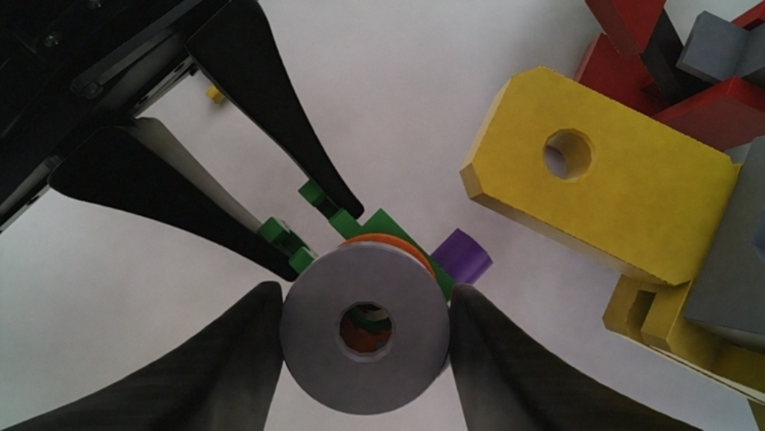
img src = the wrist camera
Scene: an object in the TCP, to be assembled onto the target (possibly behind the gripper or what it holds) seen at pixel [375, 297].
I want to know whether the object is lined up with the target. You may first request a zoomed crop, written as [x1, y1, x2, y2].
[190, 121, 500, 431]
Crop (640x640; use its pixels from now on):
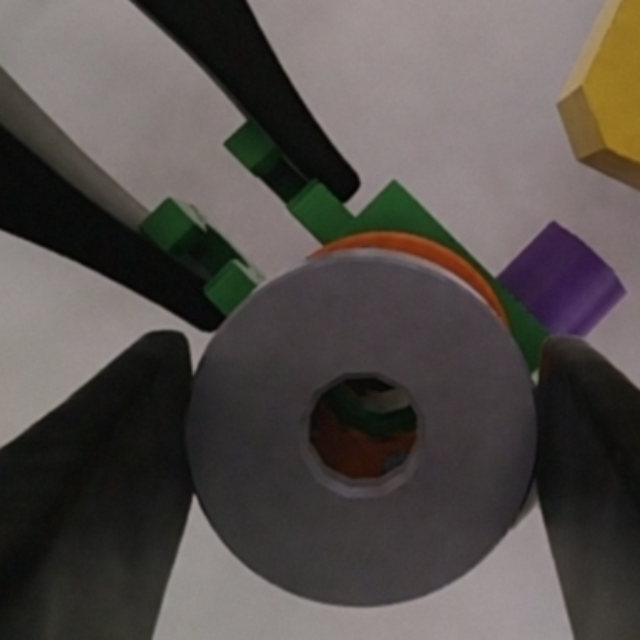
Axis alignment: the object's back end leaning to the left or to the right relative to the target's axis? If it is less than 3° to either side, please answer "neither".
neither
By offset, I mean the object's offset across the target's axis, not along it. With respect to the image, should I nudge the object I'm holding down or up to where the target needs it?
up
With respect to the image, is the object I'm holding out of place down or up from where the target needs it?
down
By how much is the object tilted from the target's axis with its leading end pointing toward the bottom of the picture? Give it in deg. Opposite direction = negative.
-8
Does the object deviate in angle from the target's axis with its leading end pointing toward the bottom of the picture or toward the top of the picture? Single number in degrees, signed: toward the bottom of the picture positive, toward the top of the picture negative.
-8
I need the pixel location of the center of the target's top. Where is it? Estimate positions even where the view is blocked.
[384, 363]
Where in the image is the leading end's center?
[364, 410]
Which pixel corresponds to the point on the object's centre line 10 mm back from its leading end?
[362, 434]
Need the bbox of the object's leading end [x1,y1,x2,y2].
[201, 248, 525, 570]
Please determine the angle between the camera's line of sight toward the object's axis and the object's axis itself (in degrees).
17°
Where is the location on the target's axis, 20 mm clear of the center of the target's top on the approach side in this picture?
[385, 380]
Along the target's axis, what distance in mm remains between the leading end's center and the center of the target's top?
Hard to tell from nearly end-on: probably 0 to 12 mm. A look from the side would settle it.
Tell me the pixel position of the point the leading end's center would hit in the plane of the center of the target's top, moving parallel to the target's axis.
[364, 405]
